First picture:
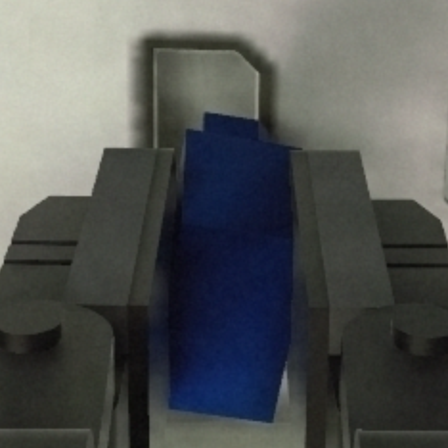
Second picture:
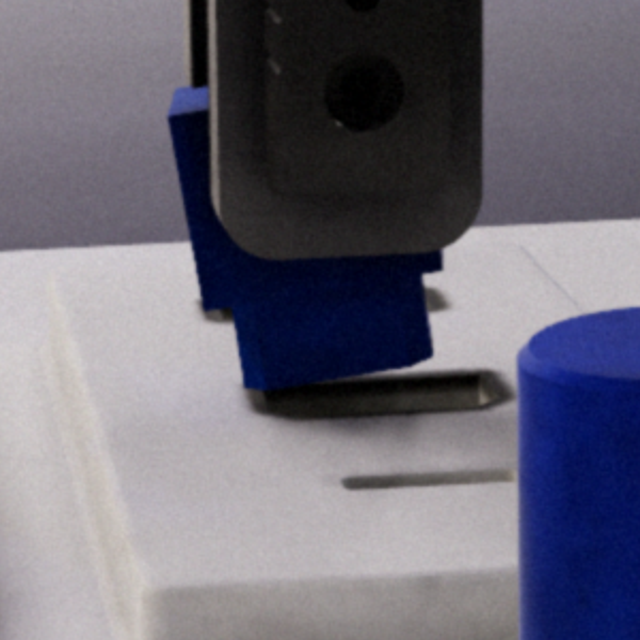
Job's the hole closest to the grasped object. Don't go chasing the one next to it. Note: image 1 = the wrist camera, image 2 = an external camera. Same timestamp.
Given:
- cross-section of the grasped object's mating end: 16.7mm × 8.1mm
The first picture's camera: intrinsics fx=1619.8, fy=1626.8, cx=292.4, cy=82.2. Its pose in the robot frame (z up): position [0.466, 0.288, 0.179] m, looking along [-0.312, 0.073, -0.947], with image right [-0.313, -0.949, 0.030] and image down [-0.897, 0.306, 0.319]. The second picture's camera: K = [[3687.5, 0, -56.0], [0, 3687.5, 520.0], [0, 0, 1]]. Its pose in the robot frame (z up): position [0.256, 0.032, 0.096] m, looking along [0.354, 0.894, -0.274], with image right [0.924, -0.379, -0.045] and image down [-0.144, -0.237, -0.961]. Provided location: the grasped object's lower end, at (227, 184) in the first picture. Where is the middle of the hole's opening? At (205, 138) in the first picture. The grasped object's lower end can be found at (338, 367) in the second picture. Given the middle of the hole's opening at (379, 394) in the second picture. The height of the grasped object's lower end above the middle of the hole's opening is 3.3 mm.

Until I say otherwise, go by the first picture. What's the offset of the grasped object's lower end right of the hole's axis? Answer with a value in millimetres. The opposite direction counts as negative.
2

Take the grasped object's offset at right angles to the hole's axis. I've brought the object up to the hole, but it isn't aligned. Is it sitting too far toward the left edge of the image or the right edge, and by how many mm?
The right edge, 2 mm

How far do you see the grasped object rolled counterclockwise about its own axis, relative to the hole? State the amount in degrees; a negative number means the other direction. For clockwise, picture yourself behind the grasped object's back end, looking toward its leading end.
-9.0

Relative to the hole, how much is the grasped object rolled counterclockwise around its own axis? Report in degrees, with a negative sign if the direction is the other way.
-9.0

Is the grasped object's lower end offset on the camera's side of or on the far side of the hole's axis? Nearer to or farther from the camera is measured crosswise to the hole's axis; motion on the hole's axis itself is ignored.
far side

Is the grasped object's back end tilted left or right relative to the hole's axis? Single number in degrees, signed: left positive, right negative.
-1.0

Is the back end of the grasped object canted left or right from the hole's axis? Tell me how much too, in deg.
right, 1.0°

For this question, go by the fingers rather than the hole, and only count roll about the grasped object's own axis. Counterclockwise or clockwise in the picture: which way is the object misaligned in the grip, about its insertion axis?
clockwise

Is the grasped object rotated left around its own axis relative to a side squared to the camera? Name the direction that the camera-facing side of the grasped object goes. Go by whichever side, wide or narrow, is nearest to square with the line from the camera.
no

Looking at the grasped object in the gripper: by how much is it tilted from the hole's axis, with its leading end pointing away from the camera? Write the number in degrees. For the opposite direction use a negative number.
-8.7
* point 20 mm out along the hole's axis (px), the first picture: (201, 211)
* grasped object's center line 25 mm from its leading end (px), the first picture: (228, 322)
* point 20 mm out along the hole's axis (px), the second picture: (376, 171)
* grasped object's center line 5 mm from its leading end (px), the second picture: (329, 313)
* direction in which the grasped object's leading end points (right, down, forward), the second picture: [0.19, 0.94, 0.29]
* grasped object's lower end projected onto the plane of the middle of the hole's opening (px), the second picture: (339, 403)
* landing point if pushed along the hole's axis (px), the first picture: (227, 172)

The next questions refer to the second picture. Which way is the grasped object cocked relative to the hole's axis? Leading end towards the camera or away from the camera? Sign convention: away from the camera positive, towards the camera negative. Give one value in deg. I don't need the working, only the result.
2.1
